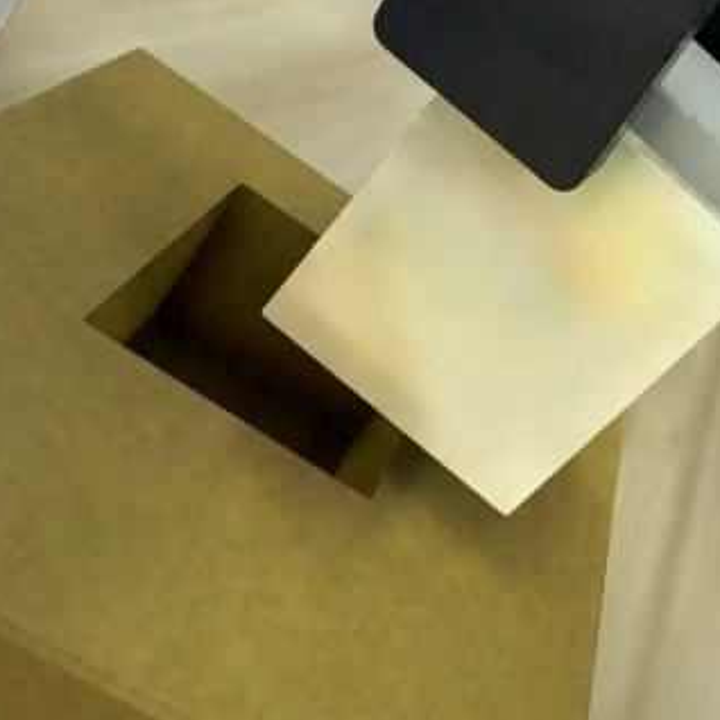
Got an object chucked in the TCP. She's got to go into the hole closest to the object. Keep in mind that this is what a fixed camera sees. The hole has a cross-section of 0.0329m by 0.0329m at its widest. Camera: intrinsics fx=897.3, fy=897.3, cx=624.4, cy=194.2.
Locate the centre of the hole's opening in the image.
(299, 323)
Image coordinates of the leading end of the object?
(441, 341)
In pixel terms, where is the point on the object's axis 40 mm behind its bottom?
(672, 93)
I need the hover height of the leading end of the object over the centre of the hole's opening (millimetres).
9 mm
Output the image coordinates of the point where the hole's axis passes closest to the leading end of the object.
(337, 273)
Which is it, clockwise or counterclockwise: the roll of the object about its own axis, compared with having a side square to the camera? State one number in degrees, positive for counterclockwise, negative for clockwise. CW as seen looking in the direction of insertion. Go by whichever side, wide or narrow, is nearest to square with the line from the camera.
3.8
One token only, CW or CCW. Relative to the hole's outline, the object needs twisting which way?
CCW
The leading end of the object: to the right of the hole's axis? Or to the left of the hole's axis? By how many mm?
right, 14 mm
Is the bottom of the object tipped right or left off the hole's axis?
left
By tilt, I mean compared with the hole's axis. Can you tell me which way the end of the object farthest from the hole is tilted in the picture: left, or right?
Right
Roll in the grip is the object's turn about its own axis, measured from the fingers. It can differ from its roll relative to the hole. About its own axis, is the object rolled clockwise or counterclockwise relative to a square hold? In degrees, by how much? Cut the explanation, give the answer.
counterclockwise, 8.2 degrees
